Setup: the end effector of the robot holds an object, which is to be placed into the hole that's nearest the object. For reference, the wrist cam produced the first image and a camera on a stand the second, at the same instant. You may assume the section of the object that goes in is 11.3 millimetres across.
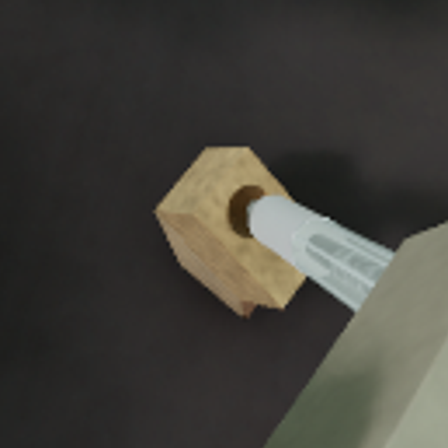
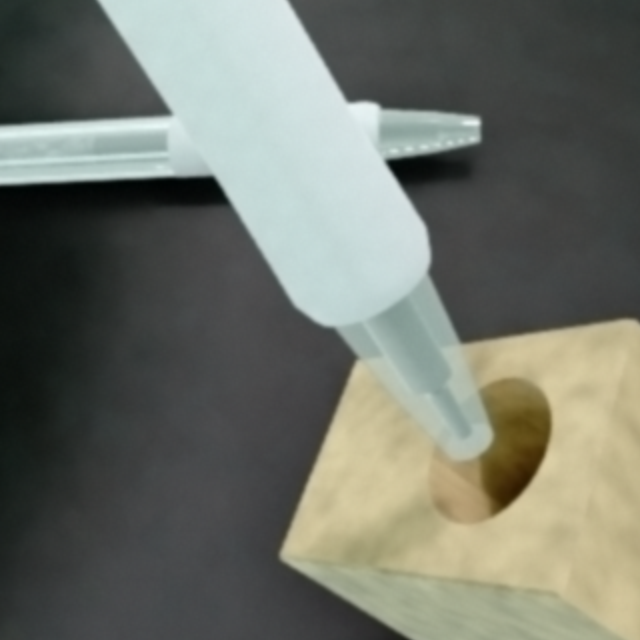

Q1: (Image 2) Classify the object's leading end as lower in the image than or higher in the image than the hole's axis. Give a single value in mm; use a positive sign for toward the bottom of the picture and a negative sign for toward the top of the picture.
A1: 0.4
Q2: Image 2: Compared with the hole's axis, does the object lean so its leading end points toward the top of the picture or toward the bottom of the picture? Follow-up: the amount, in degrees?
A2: down, 20°
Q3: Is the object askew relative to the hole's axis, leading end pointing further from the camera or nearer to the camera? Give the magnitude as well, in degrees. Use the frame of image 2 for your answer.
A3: further, 3°
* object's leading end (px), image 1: (255, 209)
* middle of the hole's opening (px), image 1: (250, 212)
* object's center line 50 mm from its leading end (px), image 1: (311, 243)
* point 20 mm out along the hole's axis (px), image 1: (295, 215)
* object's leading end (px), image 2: (469, 442)
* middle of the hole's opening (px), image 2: (486, 448)
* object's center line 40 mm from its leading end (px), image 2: (216, 37)
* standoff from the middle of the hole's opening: 2.2 mm
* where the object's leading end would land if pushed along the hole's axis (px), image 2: (488, 455)
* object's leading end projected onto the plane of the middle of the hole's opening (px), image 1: (250, 209)
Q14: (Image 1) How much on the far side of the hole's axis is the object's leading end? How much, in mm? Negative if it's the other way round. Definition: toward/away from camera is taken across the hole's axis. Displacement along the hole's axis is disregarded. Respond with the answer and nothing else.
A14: 0.1
